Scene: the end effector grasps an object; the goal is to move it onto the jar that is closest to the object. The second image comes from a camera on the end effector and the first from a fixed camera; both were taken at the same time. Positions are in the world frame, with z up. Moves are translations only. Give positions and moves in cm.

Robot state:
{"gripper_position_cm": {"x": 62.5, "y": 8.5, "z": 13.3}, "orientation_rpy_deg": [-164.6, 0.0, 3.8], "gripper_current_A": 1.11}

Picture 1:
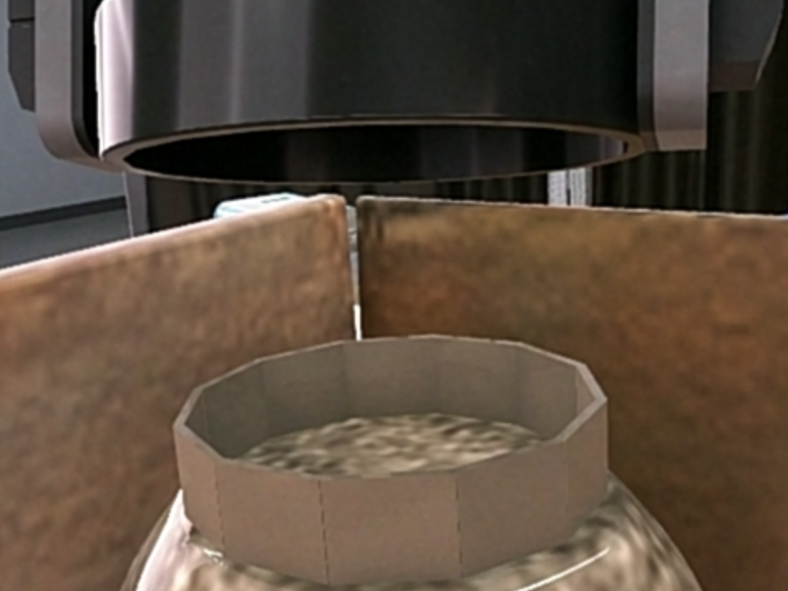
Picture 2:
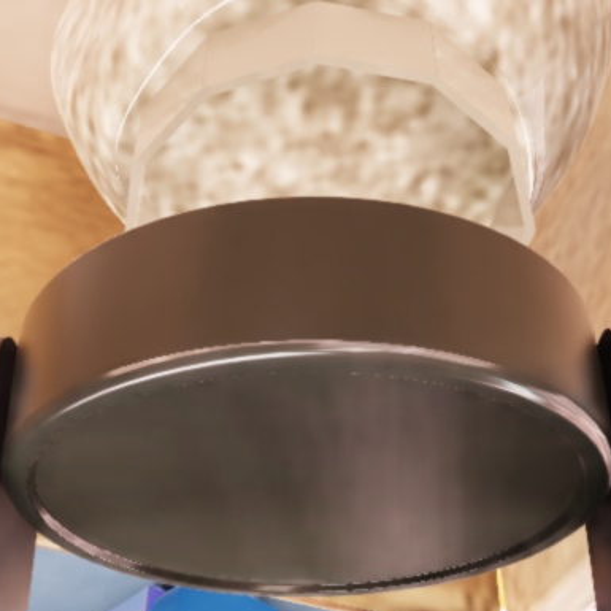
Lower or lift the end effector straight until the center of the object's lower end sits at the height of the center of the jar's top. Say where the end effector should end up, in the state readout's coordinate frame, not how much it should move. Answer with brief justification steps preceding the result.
Now at {"x": 62.5, "y": 8.5, "z": 13.3}
Move by {"x": 0.0, "y": 0.0, "z": -3.3}
x: 62.5 + 0.0 = 62.5
y: 8.5 + 0.0 = 8.5
z: 13.3 - 3.3 = 10.0
Final answer: {"x": 62.5, "y": 8.5, "z": 10.0}
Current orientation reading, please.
[-164.6, 0.0, 3.8]
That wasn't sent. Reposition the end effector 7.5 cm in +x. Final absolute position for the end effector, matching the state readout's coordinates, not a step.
{"x": 70.0, "y": 8.5, "z": 13.3}
